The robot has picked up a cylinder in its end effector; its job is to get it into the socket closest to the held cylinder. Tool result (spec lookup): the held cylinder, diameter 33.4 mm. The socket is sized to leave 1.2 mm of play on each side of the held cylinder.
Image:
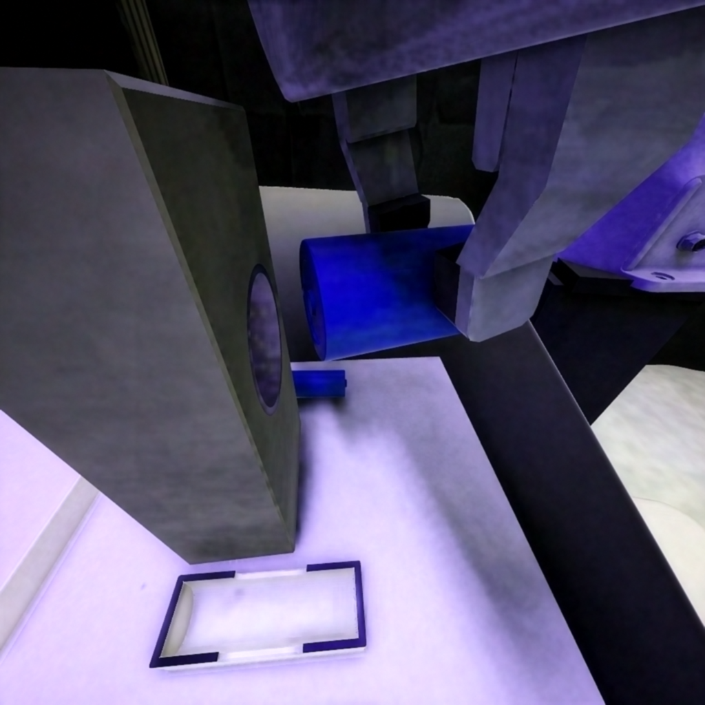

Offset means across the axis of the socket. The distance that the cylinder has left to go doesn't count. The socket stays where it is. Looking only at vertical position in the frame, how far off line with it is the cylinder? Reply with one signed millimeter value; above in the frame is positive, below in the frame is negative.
+9.6 mm
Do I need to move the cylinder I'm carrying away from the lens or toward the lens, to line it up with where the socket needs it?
I need to move it toward the lens.
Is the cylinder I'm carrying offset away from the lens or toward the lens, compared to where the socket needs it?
It's offset away from the lens.
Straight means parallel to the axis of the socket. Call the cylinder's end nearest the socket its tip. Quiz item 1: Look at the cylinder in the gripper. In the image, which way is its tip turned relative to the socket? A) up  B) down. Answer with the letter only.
B
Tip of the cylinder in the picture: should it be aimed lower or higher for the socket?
higher
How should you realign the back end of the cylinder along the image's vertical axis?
Tilt it down
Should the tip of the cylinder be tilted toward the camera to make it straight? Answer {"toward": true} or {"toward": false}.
{"toward": false}
